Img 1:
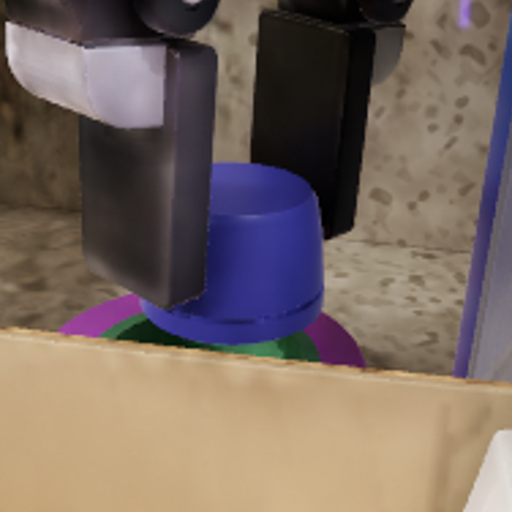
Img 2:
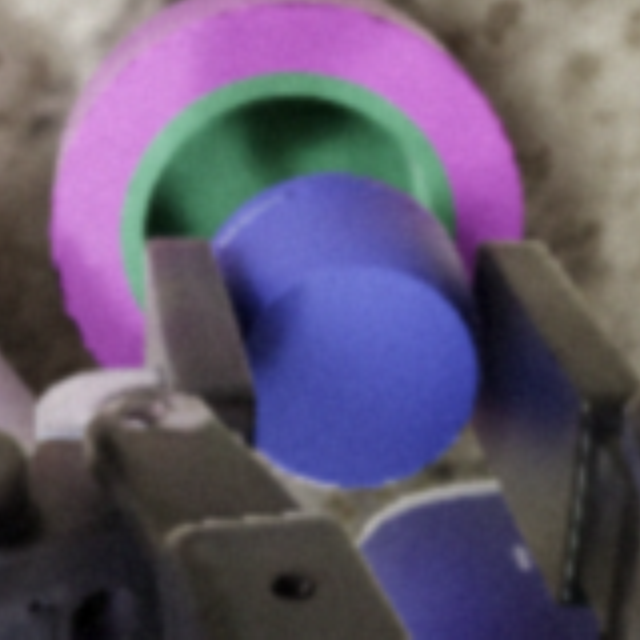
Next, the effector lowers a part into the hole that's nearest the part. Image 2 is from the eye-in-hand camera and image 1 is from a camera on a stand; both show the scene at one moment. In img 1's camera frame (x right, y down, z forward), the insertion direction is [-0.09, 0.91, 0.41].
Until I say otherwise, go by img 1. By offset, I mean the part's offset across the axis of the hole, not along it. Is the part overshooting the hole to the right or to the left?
right
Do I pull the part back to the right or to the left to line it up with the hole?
left
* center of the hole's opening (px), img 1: (204, 358)
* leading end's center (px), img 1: (233, 301)
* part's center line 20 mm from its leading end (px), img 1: (235, 195)
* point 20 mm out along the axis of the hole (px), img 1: (205, 258)
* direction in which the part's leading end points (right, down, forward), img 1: [-0.08, 0.91, 0.41]
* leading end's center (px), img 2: (328, 297)
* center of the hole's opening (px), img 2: (288, 234)
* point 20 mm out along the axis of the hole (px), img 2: (309, 298)
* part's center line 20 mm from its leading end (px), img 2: (355, 372)
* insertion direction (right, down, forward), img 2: [0.00, -0.25, 0.97]
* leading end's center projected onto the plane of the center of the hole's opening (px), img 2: (314, 260)
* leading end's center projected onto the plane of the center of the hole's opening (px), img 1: (232, 358)
